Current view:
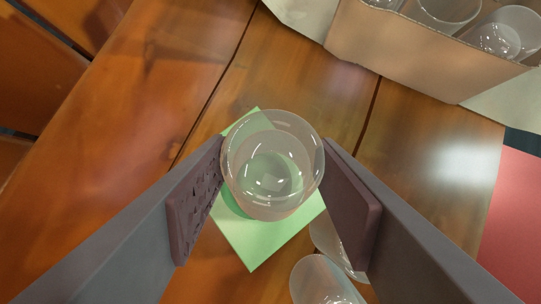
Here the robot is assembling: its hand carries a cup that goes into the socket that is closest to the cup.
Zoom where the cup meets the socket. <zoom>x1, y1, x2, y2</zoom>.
<zoom>160, 90, 340, 270</zoom>
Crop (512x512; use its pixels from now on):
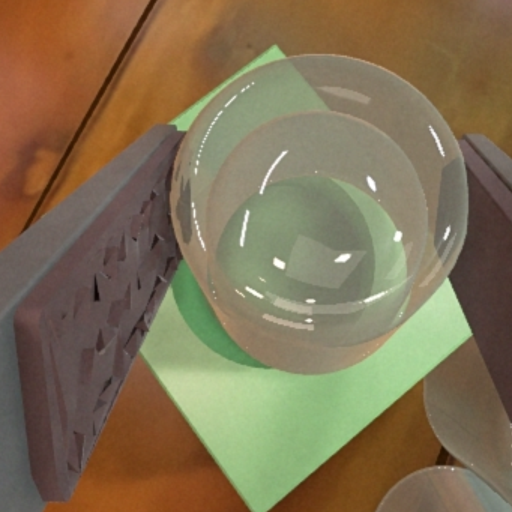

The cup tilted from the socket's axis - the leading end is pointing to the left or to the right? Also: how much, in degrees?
1° left

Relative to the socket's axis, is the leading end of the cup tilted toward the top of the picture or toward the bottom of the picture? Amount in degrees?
9° down

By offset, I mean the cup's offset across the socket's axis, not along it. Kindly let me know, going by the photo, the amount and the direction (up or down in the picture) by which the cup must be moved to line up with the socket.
Up, 1 mm

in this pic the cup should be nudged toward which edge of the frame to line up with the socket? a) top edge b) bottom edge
a
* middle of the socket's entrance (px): (272, 261)
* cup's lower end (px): (310, 267)
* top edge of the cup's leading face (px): (310, 171)
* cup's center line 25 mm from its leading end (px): (313, 244)
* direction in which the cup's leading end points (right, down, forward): [-0.03, 0.33, 0.94]
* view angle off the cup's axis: 11°

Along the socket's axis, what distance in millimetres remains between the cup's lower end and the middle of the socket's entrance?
Unclear from nearly end-on: roughly 0 to 16 mm. A side view would settle it.
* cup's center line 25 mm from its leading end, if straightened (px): (310, 262)
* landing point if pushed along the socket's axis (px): (310, 267)
